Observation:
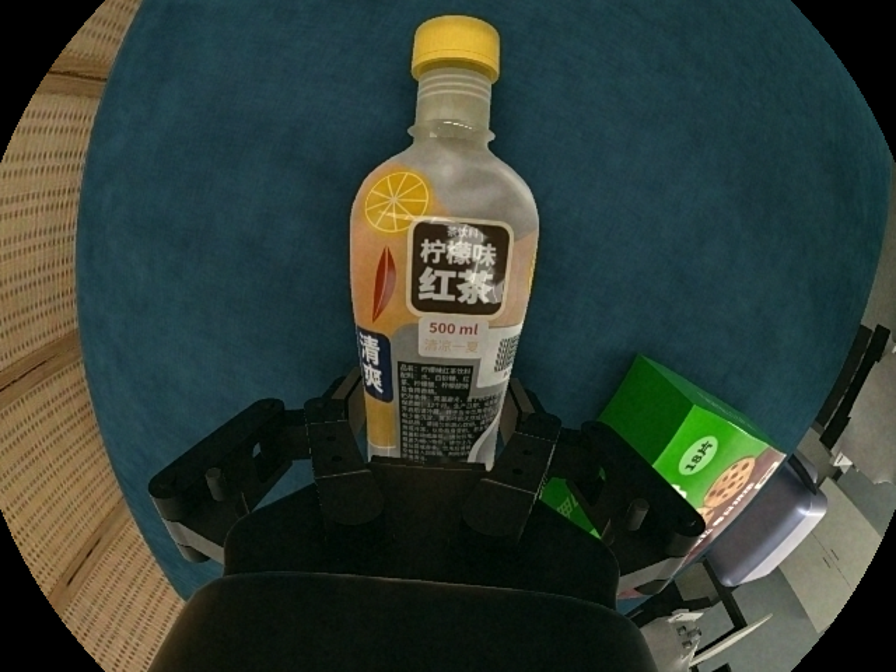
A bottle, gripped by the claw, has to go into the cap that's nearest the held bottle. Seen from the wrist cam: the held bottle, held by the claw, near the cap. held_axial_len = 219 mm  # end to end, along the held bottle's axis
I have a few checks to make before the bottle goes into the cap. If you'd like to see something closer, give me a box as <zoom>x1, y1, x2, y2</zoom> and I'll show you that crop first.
<zoom>290, 0, 670, 380</zoom>
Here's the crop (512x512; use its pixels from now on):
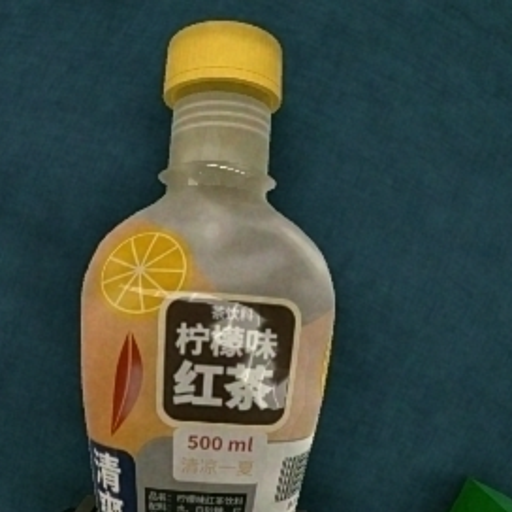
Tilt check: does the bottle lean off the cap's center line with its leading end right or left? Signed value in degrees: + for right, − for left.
1
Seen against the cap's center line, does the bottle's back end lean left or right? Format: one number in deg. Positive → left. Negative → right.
1
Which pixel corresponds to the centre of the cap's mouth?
(222,101)
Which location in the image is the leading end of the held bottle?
(222,111)
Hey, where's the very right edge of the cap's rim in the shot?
(272,105)
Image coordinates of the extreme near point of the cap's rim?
(223,80)
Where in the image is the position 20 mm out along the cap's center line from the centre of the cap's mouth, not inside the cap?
(218,168)
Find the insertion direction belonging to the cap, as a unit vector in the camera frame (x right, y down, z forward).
[0.05, -0.93, -0.36]
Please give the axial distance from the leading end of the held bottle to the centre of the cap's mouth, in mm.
2
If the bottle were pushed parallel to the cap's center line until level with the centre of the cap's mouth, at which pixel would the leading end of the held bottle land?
(222,104)
